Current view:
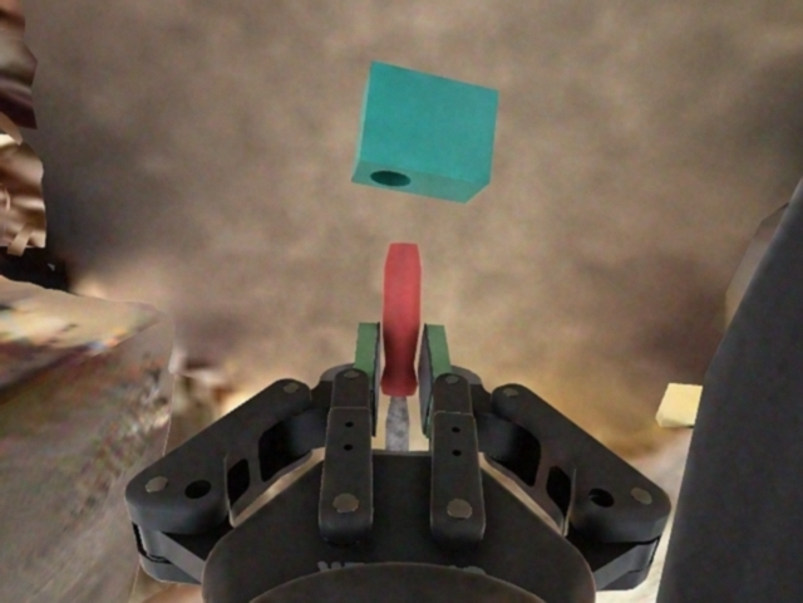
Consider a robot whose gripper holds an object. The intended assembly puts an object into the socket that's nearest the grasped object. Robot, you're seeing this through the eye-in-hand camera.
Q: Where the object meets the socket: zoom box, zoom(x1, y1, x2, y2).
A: zoom(310, 90, 570, 350)
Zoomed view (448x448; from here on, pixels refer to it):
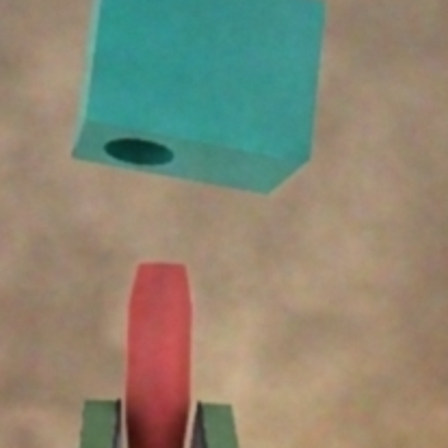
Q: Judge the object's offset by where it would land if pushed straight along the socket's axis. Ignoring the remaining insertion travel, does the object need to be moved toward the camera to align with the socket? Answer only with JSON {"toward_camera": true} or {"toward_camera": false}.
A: {"toward_camera": true}
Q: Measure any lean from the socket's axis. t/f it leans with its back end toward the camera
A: false
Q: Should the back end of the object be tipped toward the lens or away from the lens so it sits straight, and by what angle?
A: Toward the lens, 7°
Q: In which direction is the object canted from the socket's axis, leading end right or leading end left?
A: left
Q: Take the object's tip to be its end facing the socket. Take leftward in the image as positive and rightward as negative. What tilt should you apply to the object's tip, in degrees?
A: -5°
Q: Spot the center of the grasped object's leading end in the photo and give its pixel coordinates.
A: (161, 265)
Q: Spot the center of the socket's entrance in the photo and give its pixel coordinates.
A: (139, 152)
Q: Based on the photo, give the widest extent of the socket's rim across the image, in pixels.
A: 71 px
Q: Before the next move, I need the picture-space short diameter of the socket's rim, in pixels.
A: 25 px
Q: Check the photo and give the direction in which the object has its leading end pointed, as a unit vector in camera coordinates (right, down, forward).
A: [0.03, -1.00, -0.01]
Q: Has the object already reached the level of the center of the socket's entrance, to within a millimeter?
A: no
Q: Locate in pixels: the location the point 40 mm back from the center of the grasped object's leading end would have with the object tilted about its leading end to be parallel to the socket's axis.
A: (142, 430)
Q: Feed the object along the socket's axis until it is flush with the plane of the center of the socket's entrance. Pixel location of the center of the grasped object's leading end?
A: (173, 165)
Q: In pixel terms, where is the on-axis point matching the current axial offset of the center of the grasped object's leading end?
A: (126, 255)
